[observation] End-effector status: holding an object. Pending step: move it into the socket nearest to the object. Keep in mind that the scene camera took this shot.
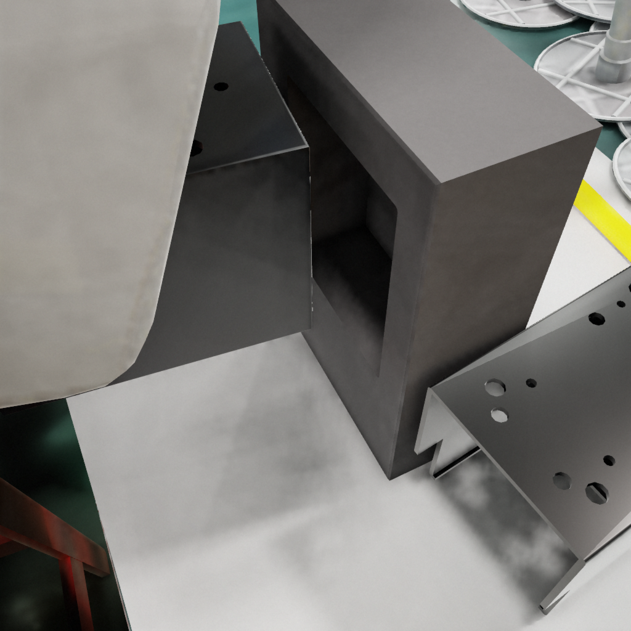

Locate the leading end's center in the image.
(279, 182)

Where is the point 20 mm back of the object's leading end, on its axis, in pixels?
(217, 197)

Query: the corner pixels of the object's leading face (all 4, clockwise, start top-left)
(242, 18), (311, 146), (314, 329), (260, 205)

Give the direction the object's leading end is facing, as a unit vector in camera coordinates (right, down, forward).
[0.94, -0.26, 0.20]

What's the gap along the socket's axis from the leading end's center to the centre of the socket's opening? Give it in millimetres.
11.9 mm

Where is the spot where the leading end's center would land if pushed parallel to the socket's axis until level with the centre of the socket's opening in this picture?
(314, 170)

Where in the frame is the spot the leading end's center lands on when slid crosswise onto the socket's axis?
(301, 246)

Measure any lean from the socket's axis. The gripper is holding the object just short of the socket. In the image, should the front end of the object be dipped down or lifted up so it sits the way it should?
up

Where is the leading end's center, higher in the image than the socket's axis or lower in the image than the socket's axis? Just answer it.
higher

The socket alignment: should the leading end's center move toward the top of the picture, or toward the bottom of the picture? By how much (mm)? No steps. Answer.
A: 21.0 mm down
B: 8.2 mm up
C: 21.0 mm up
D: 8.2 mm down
A

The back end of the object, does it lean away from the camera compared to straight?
Yes
